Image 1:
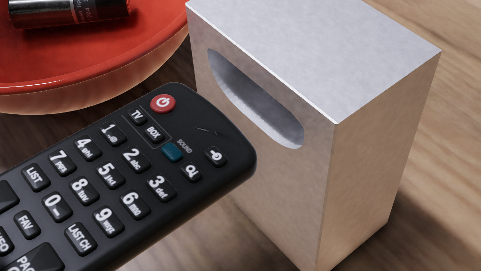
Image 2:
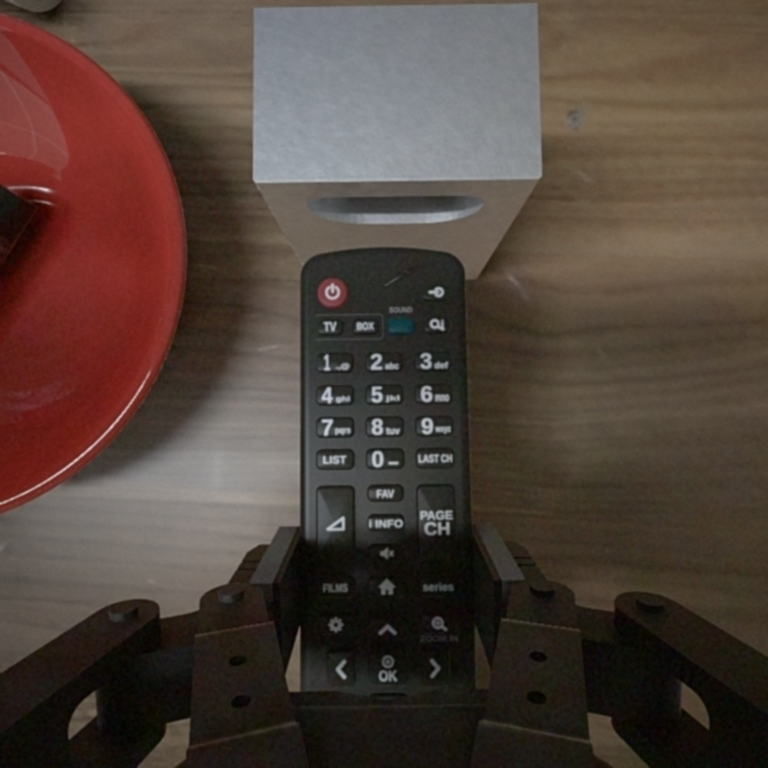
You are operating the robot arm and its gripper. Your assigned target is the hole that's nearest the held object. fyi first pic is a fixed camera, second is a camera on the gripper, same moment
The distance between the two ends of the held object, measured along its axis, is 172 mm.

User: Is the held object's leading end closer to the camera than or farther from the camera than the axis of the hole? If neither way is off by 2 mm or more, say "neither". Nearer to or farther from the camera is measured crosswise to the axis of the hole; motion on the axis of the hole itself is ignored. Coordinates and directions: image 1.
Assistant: Farther
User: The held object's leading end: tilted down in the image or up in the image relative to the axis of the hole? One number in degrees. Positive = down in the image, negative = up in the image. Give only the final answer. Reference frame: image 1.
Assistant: -1
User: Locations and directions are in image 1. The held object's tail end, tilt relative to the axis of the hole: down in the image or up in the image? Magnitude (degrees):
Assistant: 1° down
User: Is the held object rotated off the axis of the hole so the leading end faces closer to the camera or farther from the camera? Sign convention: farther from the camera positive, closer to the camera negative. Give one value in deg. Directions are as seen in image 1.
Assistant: 0
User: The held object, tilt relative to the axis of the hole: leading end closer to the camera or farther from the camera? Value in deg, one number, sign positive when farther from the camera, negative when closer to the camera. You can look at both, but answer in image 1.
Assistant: 0
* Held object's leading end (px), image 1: [224, 122]
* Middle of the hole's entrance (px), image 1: [252, 102]
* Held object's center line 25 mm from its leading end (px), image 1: [159, 164]
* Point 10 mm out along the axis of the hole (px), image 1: [228, 117]
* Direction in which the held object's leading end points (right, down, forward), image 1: [0.77, -0.52, 0.38]
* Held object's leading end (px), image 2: [382, 251]
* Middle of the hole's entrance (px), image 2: [395, 210]
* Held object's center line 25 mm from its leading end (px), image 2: [383, 340]
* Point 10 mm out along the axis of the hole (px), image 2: [395, 247]
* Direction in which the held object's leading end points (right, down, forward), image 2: [-0.01, -1.00, 0.05]
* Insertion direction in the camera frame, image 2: [-0.01, -1.00, 0.06]
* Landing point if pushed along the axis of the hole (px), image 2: [382, 218]
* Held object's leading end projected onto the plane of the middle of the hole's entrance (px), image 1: [246, 108]
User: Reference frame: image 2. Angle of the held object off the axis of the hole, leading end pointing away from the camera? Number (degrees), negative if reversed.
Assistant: -1
